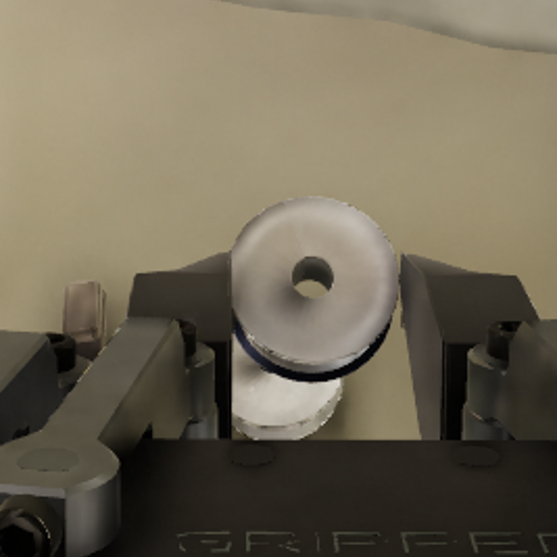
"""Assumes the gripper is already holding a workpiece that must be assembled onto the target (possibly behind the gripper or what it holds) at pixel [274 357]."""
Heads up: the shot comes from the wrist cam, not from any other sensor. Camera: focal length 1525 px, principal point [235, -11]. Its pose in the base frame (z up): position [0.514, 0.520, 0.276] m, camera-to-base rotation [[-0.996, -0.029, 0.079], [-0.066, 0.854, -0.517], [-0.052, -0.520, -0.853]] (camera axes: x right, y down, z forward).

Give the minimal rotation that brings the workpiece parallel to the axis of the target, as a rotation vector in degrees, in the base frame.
[1, 3, 0]
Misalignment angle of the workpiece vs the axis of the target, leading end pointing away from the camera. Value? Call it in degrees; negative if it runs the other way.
+1.3
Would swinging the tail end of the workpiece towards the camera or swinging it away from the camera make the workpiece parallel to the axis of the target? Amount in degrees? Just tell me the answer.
Away, 1.3°
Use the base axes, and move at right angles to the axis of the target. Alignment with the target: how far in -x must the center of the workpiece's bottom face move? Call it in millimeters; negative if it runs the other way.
-7.3
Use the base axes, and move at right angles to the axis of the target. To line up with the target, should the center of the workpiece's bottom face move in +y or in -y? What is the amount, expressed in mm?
-y, 6.3 mm
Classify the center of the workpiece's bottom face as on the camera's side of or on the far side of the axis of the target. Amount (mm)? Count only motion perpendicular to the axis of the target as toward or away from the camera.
Camera's side, 7.1 mm
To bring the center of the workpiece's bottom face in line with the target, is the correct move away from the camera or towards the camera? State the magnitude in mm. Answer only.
Away, 7.1 mm
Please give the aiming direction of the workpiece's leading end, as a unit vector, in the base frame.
[0.05, -0.02, -1.00]
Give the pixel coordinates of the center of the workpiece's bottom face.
[309, 300]
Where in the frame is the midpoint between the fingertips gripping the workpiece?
[310, 272]
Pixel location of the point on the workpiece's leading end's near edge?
[315, 383]
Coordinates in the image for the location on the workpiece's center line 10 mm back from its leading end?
[312, 278]
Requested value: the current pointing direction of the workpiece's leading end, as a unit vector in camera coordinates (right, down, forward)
[0.00, 0.50, 0.86]
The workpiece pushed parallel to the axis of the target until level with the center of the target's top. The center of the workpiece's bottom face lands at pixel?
[312, 393]
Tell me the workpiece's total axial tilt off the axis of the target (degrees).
3.3°
